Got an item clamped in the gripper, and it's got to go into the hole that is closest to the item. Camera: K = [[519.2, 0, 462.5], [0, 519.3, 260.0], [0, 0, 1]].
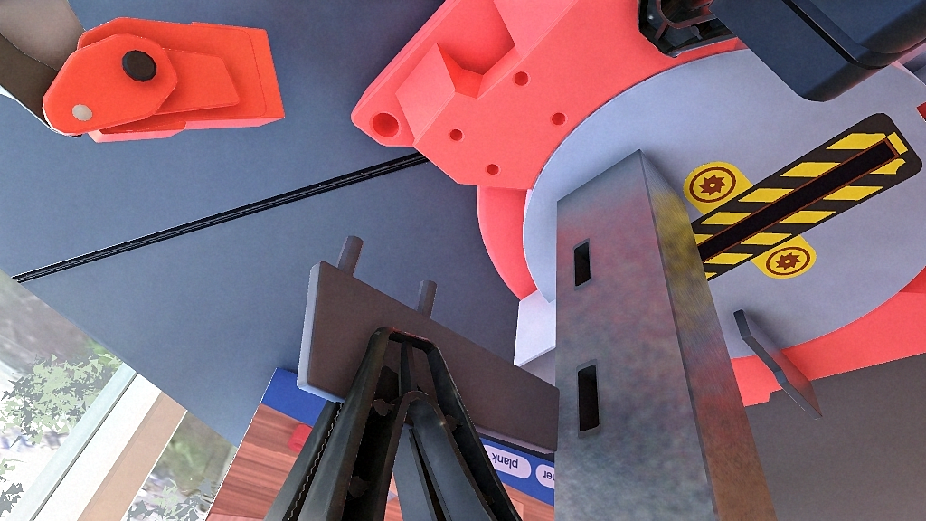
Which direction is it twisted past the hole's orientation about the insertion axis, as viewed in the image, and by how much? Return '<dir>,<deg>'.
clockwise,9
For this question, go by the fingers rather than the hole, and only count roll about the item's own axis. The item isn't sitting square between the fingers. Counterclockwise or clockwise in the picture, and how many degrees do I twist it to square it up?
Counterclockwise, 10°
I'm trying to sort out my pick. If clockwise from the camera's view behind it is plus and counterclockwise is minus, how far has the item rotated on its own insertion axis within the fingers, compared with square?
10°
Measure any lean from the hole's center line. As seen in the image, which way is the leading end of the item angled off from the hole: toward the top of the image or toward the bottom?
top
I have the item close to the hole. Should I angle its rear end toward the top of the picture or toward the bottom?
Top
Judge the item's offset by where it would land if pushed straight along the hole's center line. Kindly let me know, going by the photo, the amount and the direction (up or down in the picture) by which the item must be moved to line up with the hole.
Up, 9.6 mm
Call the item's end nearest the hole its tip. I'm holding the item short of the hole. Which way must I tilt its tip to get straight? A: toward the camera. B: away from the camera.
A
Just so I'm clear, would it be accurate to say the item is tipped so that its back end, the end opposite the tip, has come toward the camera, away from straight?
Yes
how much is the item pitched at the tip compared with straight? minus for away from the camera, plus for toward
-4°
